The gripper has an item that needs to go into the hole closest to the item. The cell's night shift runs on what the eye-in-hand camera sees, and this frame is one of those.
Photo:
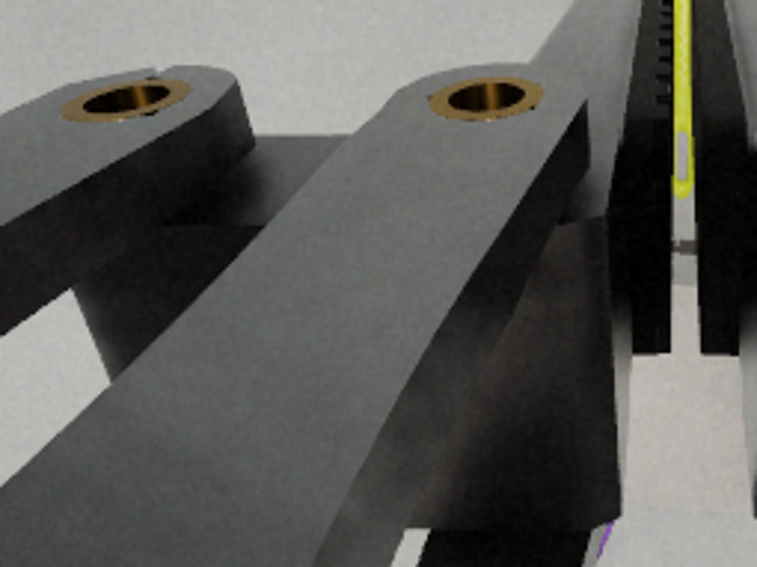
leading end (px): (681, 197)
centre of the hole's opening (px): (688, 247)
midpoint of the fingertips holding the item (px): (682, 11)
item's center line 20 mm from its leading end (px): (682, 81)
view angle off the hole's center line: 57°
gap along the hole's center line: 7 mm
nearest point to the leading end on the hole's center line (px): (693, 211)
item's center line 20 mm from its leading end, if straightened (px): (695, 82)
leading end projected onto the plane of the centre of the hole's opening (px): (677, 233)
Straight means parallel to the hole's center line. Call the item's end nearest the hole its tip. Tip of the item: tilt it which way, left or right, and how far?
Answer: 6° to the left
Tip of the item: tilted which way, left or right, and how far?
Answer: 6° to the right
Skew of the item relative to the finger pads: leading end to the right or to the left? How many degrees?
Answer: 0°
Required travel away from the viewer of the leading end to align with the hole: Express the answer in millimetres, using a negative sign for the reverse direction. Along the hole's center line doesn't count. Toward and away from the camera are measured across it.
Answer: -4
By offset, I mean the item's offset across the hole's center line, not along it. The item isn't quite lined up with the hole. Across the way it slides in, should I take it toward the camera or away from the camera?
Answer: toward
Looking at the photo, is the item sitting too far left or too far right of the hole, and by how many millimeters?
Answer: Too far left, 2 mm
